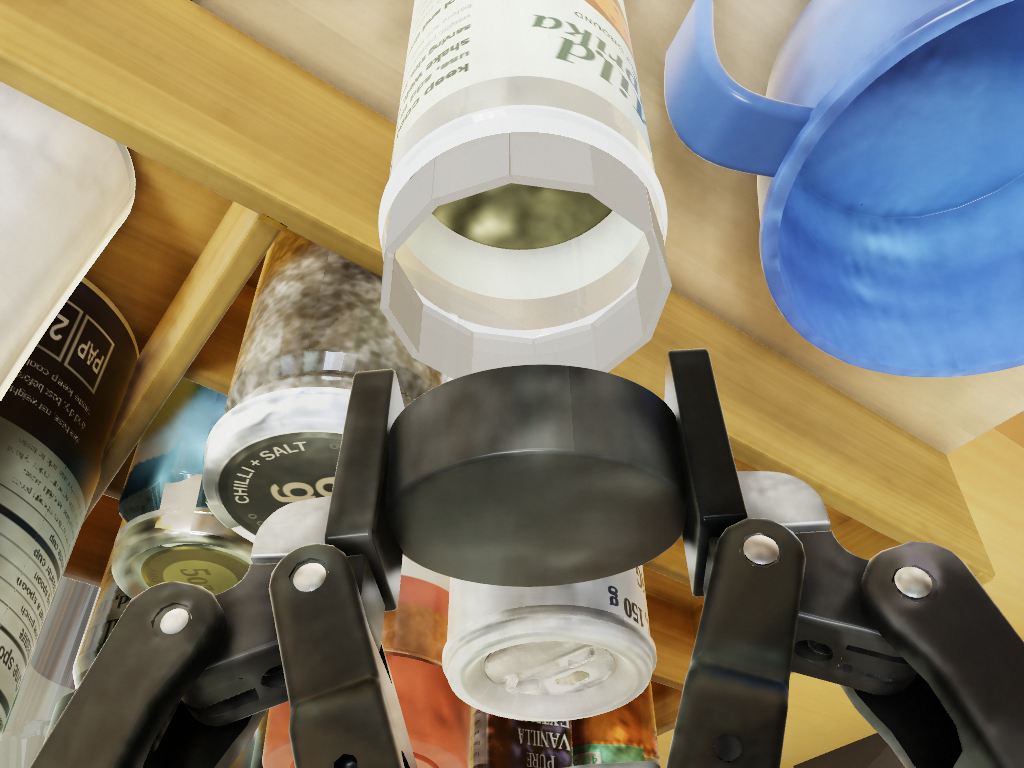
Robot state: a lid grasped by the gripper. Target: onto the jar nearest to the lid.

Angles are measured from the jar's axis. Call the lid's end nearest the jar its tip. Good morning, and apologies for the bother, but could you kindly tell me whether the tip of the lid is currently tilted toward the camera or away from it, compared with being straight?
Toward
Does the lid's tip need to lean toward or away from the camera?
It needs to lean away from the camera.
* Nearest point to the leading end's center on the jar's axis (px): (525, 325)
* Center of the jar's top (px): (524, 297)
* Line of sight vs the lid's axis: 60°
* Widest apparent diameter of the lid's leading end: 293 px
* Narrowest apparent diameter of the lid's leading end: 152 px
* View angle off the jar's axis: 42°
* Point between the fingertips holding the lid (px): (531, 386)
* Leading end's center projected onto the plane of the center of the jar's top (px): (533, 420)
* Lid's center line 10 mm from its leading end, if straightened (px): (535, 495)
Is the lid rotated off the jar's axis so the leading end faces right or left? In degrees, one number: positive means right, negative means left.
-1
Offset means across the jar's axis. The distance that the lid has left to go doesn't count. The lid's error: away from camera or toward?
Away from the camera.
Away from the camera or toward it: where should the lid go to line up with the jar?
Toward it
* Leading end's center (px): (533, 448)
